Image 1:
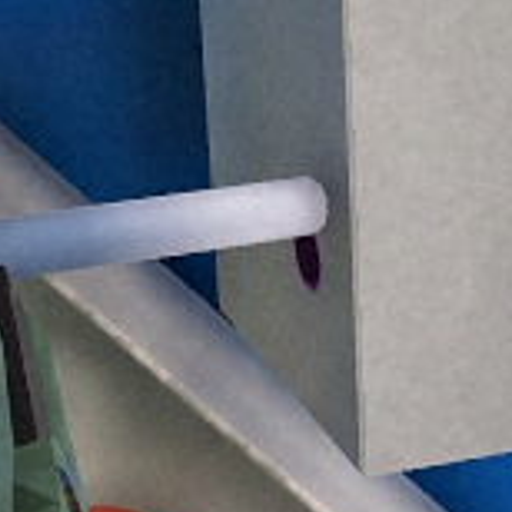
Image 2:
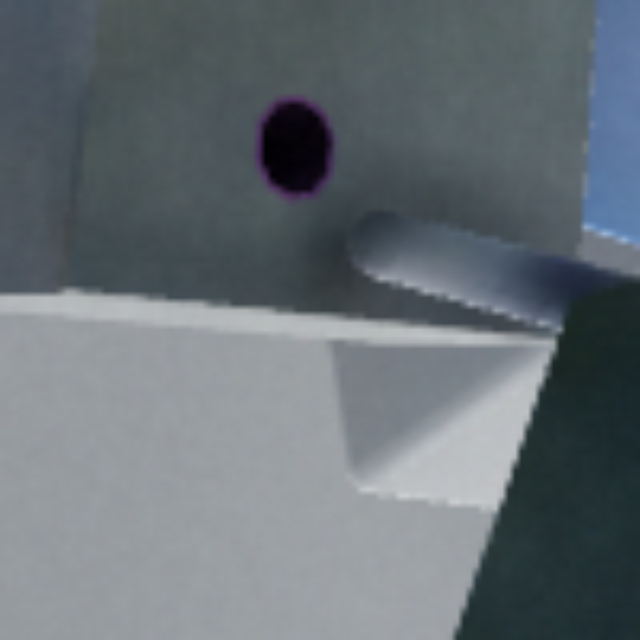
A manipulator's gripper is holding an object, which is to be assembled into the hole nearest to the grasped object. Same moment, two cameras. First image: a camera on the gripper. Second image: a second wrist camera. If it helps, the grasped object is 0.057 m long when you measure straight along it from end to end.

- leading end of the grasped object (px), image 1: (317, 204)
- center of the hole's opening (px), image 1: (306, 253)
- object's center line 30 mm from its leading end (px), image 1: (47, 238)
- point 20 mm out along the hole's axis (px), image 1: (127, 281)
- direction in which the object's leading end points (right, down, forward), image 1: [0.92, -0.12, 0.36]
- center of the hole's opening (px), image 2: (296, 148)
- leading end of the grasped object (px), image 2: (366, 240)
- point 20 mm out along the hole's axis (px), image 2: (464, 134)
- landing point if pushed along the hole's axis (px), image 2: (358, 241)
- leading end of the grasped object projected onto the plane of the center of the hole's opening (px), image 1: (326, 203)

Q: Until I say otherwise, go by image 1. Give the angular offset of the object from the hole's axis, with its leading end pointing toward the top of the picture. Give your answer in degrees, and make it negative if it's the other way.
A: -1.1

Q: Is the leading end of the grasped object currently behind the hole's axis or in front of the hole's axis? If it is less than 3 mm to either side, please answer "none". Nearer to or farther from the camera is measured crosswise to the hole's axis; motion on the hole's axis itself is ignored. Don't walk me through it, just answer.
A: in front

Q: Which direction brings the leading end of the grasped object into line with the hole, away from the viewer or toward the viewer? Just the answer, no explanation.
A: away

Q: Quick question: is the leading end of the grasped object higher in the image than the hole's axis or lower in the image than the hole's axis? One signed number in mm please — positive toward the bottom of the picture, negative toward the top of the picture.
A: -5

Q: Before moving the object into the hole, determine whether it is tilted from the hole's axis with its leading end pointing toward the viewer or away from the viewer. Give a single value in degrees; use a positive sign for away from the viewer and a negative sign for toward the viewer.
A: 11.7

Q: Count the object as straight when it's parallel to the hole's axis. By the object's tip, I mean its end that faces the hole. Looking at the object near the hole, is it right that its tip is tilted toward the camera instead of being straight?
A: No

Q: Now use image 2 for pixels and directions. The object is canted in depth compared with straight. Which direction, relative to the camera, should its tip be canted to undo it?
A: Away from the camera

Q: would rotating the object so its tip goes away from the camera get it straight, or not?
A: yes
